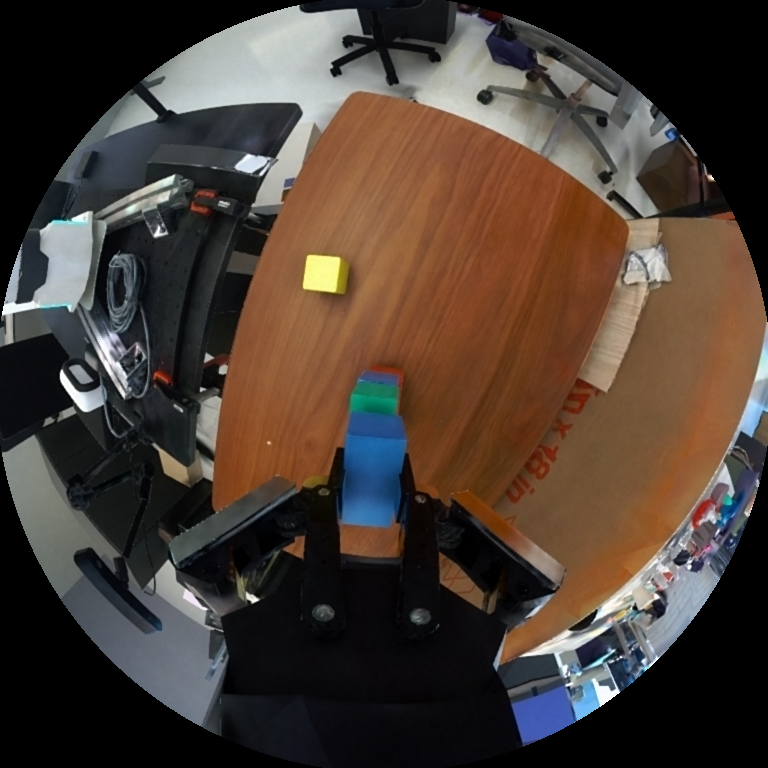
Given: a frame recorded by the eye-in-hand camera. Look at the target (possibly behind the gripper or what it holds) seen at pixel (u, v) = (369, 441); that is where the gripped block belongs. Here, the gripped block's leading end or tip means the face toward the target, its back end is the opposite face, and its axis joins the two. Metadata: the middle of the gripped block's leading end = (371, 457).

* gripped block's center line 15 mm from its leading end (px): (370, 472)
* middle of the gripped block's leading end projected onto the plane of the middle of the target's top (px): (373, 450)
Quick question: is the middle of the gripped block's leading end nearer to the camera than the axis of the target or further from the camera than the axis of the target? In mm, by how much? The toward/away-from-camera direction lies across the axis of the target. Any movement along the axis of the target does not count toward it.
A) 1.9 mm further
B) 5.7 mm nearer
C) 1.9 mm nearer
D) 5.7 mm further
D
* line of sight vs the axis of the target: 29.4 degrees
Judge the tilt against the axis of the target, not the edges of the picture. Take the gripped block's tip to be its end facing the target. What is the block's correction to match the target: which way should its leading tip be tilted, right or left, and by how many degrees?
Right, 7.3 degrees
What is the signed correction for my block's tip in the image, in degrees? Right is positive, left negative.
7.3°
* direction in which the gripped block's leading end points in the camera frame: [-0.02, -0.30, 0.95]
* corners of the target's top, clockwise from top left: (350, 393), (398, 399), (387, 482), (345, 475)
